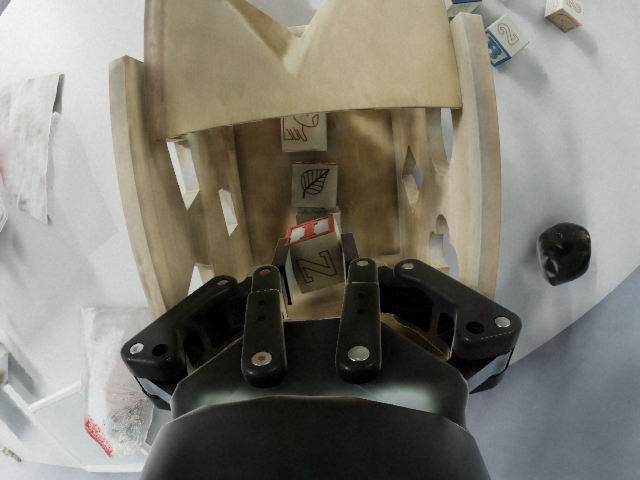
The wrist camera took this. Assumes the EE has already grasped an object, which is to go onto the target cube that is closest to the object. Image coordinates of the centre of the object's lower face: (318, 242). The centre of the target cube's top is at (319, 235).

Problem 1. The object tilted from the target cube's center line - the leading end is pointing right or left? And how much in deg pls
1° left
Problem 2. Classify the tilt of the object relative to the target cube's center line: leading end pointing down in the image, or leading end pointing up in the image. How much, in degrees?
7° up
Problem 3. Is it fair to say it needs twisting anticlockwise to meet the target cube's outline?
No
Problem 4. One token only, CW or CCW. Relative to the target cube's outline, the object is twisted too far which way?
CCW
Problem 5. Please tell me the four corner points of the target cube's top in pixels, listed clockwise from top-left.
(295, 214), (341, 212), (342, 254), (298, 256)
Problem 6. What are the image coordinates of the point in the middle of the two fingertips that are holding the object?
(317, 252)
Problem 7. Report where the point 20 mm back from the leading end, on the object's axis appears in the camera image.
(317, 256)
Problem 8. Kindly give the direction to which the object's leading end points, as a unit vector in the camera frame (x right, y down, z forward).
[0.01, -0.38, 0.92]
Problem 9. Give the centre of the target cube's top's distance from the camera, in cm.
20.6 cm
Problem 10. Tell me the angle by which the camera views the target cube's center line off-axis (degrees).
15
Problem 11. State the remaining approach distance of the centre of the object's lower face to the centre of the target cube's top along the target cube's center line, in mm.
Hard to tell from nearly end-on: about 1 to 23 mm. A look from the side would settle it.
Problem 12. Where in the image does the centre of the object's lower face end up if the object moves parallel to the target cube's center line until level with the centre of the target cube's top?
(319, 235)
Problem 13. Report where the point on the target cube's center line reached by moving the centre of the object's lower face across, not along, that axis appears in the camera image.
(318, 242)
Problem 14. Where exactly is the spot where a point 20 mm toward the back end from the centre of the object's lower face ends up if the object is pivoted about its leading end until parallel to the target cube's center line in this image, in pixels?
(317, 252)
